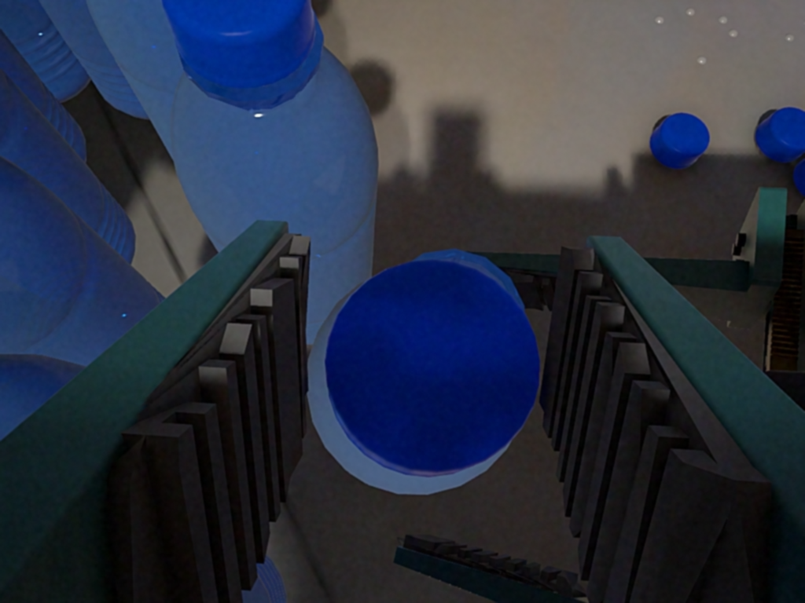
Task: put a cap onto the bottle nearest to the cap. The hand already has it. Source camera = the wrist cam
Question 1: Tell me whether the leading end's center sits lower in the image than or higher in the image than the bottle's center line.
Lower
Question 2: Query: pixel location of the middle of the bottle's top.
[453, 317]
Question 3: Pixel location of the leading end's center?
[425, 375]
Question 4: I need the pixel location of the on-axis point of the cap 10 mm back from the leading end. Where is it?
[432, 363]
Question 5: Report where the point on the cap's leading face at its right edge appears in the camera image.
[522, 376]
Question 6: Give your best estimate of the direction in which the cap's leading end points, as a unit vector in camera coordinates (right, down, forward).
[-0.05, 0.29, 0.96]
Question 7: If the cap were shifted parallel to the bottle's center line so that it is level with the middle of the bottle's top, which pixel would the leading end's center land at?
[421, 381]
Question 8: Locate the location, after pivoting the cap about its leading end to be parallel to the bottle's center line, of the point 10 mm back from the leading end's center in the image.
[433, 363]
